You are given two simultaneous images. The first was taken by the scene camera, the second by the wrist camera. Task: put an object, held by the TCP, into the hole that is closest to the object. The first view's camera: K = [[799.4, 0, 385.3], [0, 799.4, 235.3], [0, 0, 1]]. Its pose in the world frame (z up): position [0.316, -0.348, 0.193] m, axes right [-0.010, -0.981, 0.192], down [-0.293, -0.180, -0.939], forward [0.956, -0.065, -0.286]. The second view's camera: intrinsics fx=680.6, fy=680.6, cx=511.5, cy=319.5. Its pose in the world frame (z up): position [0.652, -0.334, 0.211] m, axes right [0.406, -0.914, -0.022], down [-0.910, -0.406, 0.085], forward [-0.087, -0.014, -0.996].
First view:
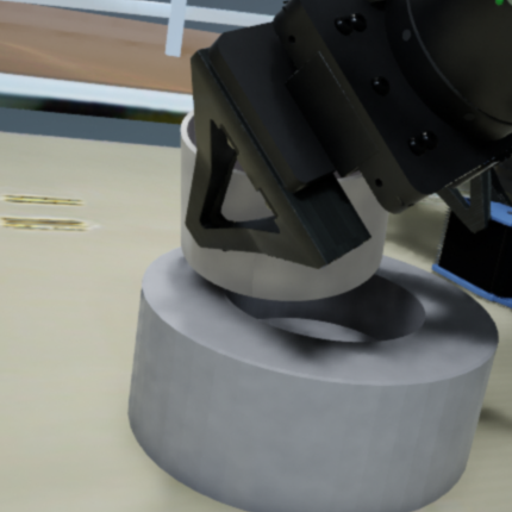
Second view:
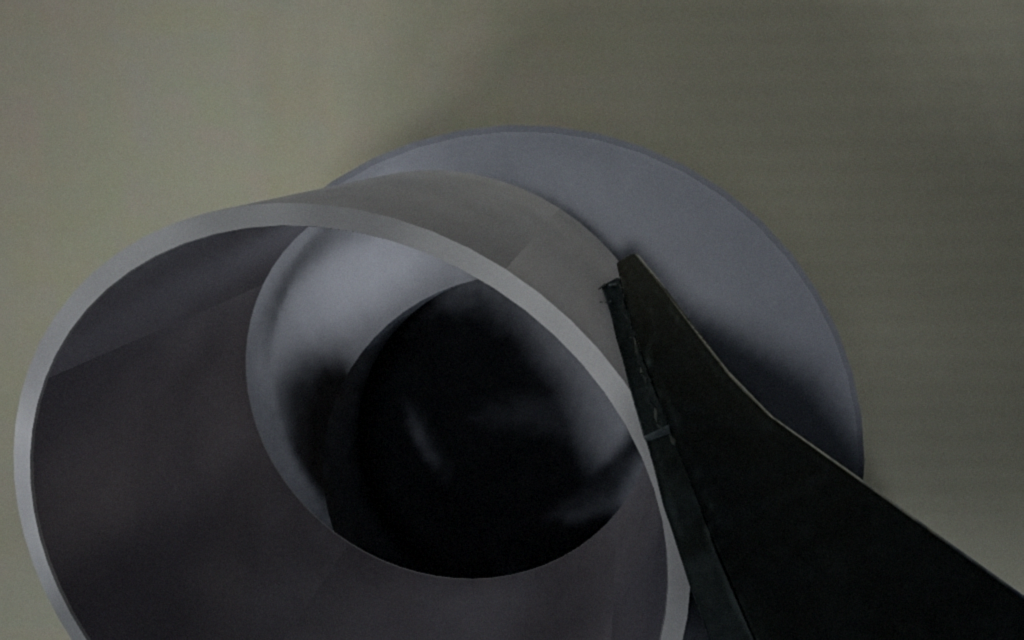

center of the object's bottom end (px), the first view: [283, 241]
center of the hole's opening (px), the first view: [325, 295]
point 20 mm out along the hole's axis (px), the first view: [334, 248]
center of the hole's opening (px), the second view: [519, 473]
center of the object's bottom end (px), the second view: [440, 397]
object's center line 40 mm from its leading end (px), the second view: [353, 519]
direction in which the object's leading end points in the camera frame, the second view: [0.17, -0.28, 0.95]
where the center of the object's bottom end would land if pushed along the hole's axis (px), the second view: [450, 382]
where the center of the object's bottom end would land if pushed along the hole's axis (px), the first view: [277, 276]
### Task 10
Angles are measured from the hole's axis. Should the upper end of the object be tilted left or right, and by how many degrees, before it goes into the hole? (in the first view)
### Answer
Right, 3.8 degrees
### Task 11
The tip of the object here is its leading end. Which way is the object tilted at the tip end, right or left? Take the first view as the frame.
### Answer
Right
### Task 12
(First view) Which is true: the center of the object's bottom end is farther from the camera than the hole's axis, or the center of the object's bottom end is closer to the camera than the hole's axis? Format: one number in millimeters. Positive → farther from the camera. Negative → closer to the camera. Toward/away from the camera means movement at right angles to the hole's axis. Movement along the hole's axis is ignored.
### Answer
+12.0
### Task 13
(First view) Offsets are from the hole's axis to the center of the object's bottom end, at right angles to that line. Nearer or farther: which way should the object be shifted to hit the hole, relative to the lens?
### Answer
Nearer
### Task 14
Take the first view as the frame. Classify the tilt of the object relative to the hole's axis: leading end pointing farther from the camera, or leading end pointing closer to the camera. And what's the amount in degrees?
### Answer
farther, 13.7°
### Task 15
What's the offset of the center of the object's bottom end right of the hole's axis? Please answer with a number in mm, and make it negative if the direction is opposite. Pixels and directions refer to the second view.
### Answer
-14.1
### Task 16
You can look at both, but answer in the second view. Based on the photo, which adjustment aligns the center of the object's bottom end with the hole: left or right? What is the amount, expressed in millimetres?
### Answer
right, 14.1 mm
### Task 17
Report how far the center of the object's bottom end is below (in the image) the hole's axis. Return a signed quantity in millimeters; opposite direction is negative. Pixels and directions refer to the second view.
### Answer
-18.7
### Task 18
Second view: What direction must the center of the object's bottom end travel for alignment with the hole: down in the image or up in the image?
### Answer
down
